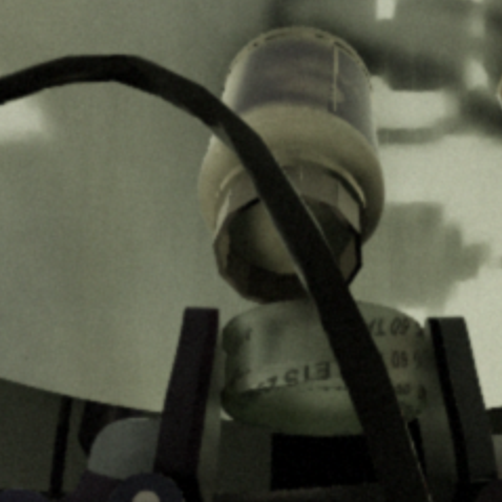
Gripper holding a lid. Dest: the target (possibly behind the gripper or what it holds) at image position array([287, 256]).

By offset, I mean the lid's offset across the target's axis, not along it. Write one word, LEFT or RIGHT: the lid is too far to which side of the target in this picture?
RIGHT

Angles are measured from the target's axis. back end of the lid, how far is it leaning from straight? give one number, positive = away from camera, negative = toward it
+23°
